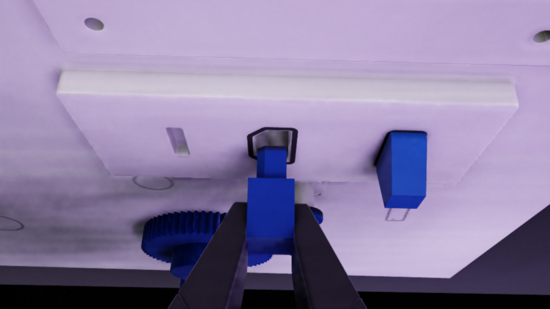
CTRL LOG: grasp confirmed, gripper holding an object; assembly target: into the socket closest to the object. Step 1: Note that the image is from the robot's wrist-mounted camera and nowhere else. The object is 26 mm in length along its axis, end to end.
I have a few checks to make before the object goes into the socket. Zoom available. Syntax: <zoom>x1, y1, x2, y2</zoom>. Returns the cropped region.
<zoom>190, 80, 380, 270</zoom>
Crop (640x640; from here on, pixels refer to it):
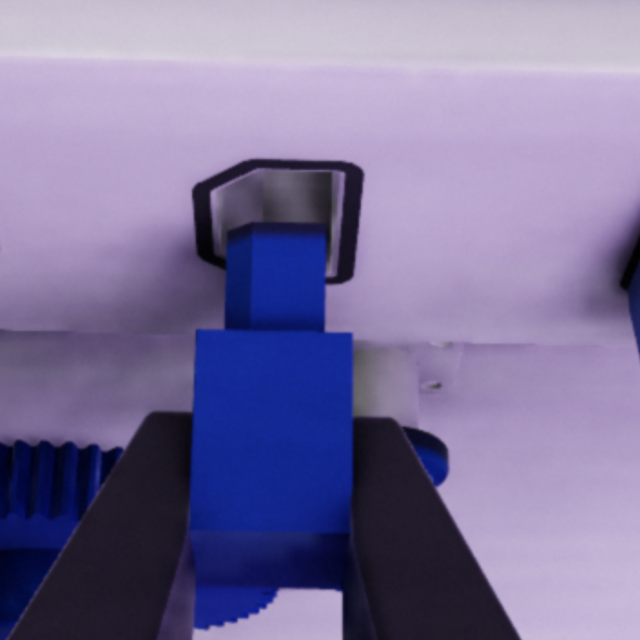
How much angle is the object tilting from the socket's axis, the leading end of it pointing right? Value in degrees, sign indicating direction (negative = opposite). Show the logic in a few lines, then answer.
Leading end at (275, 260)
20 mm back along its center line: (270, 488)
If it were straight, that would be at (268, 482)
The difference has a component of 2.6 px right
At about 12.39 px/mm, that's 2.6 / 12.39 = 0.2 mm
Its back end leans asin(0.2 / 20) = 1° that way, so its leading end points left
=> -1
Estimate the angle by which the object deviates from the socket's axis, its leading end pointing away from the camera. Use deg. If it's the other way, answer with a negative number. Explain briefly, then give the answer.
If it were straight, the object would be seen about 63° from end-on
It's seen about 68° from end-on
Its back end leans 68 - 63 = 5° farther from the camera, so its leading end points closer to the camera
=> -5
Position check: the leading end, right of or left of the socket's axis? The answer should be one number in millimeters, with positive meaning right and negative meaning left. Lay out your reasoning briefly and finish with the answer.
Leading end at (275, 260), socket at (276, 225)
Gap along the axis ≈ 3.4 mm
Pushed straight in, it lands at (276, 226)
Its miss has a component of 0.1 px right
Scale that way ≈ 11.56 px/mm
Offset = 0.1 / 11.56 = 0.0 mm
=> 0.0
